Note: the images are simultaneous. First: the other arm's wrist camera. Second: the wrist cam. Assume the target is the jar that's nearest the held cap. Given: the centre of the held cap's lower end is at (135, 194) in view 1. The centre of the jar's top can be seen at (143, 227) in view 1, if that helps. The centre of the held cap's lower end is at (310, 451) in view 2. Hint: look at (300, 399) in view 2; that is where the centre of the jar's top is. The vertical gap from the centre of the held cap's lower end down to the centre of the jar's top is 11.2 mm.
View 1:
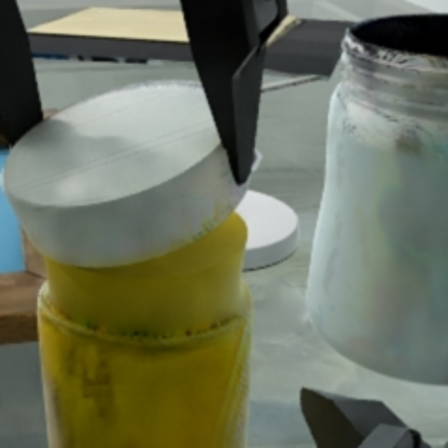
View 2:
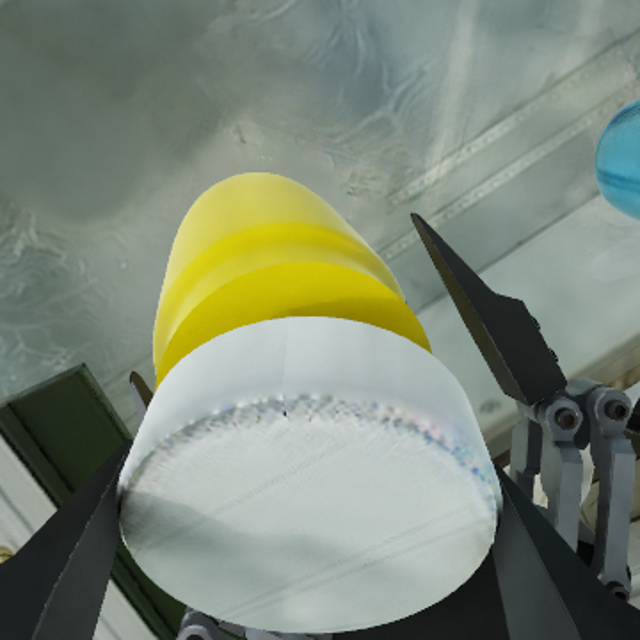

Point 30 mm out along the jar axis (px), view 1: (142, 116)
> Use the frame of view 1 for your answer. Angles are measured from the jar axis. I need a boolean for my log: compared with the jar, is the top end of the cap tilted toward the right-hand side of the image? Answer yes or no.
no
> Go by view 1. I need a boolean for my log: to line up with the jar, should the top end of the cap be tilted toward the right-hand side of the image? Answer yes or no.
yes
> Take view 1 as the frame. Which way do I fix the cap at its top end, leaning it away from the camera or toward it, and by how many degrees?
Away from the camera, 8.9°
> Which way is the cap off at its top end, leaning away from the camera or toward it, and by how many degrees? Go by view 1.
Toward the camera, 8.9°
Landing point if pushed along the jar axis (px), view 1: (135, 234)
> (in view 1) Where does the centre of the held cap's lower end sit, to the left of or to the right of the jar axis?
Left
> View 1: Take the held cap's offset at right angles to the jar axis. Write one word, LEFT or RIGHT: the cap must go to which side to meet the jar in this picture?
RIGHT
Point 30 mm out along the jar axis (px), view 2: (330, 496)
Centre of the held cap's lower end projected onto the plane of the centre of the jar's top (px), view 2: (301, 419)
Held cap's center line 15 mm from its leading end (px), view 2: (309, 524)
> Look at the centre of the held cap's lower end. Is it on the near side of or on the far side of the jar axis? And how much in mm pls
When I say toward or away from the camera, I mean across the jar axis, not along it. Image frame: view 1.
Near side, 4.0 mm
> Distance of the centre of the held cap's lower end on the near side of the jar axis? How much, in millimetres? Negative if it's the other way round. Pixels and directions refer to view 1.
4.0
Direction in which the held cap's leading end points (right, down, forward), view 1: [0.29, 0.79, 0.54]
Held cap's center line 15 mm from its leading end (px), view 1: (118, 142)
